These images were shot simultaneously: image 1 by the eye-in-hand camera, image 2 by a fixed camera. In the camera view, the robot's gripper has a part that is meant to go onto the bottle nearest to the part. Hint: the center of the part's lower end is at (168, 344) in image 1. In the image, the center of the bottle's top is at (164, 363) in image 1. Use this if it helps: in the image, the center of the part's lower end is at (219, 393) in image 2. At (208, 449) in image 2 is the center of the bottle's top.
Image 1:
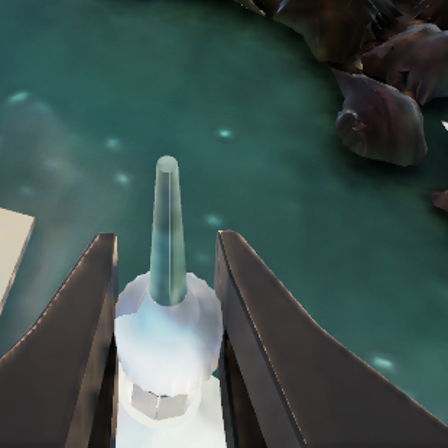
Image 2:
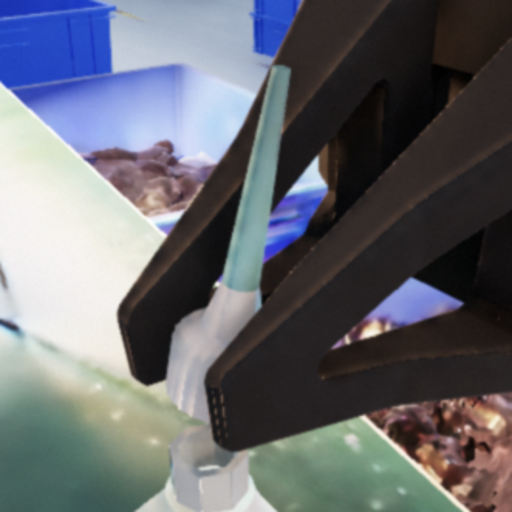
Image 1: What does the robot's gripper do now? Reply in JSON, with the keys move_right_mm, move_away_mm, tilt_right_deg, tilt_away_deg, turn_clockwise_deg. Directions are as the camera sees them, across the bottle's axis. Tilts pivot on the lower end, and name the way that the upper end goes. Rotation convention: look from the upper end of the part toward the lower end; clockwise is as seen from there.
{"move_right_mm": -0.2, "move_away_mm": 2.5, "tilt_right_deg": 4, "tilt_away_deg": 9, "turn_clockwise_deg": 0}
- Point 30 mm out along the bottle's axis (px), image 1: (184, 248)
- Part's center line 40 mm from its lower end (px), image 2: (270, 125)
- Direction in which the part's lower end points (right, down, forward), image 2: [-0.13, 0.85, 0.51]
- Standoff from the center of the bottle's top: 0.96 cm
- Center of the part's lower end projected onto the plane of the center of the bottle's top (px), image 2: (221, 442)
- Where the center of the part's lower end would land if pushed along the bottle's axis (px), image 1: (162, 376)
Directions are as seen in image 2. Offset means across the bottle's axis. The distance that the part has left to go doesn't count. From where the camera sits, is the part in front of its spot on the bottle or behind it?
behind
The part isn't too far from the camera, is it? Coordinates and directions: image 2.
Yes, it is.
